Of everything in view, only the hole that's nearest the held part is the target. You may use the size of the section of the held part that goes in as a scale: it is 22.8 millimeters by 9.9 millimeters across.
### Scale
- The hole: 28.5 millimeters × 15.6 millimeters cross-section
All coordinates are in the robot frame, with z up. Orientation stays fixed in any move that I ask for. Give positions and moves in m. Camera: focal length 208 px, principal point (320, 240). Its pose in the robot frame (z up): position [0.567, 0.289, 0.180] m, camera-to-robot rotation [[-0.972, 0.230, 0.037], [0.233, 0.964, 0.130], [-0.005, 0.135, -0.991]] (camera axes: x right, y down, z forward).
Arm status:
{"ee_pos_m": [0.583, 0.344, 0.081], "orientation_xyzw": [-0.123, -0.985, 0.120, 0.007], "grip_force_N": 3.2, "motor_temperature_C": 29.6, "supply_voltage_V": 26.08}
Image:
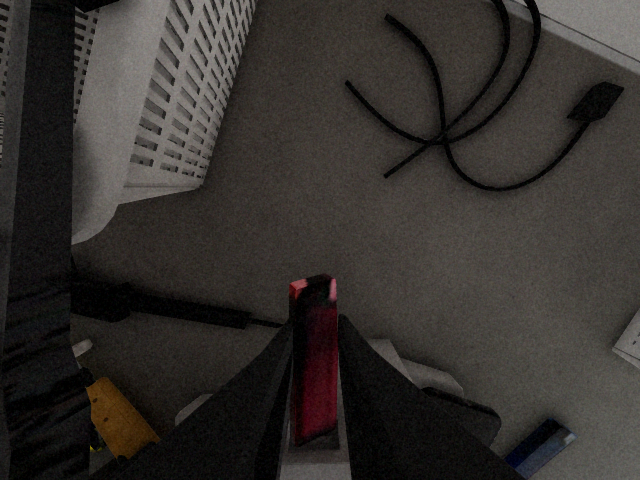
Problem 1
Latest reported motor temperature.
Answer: 29.6 C
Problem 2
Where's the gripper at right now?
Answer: [0.583, 0.344, 0.081]
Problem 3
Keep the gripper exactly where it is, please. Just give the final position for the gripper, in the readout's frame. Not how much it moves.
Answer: [0.583, 0.344, 0.081]
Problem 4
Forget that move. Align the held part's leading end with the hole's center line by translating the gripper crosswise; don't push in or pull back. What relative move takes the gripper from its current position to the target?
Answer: [0.000, 0.000, -0.002]
